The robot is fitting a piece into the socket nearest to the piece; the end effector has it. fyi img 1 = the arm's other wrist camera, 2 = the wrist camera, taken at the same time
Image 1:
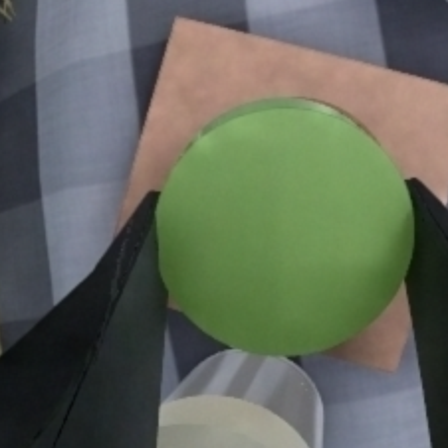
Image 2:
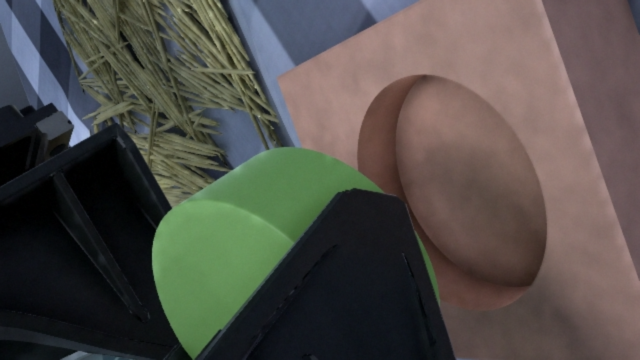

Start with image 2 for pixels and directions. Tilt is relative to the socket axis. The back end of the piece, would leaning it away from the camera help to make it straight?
Yes

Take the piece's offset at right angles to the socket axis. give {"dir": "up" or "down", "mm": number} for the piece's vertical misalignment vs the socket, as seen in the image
{"dir": "down", "mm": 2.2}

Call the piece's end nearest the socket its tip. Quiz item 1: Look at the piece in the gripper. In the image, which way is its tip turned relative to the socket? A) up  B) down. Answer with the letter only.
A

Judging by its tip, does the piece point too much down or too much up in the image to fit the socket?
up

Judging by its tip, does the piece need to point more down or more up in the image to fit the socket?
down
